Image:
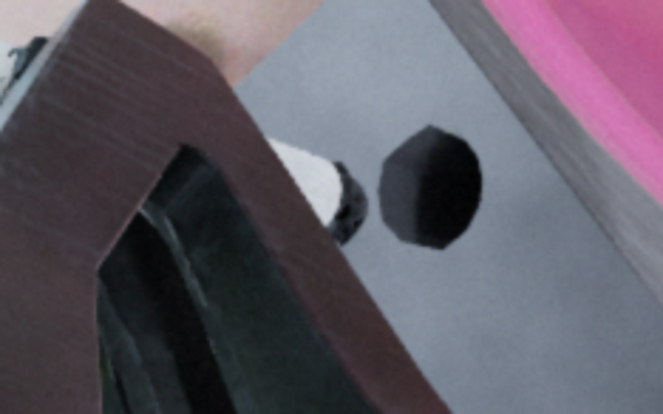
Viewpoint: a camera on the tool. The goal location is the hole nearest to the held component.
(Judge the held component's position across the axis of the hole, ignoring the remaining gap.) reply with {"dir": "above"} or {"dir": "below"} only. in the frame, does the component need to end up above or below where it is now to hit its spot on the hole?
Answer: {"dir": "above"}
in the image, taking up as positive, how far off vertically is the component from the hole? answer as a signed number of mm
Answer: -4 mm
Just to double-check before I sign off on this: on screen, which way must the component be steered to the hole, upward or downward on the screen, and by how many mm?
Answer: Upward, 4 mm
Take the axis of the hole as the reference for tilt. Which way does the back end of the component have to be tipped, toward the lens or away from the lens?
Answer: Toward the lens
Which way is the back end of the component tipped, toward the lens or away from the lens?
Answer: Away from the lens
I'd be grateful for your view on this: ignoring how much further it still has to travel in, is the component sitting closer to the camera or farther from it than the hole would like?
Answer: closer
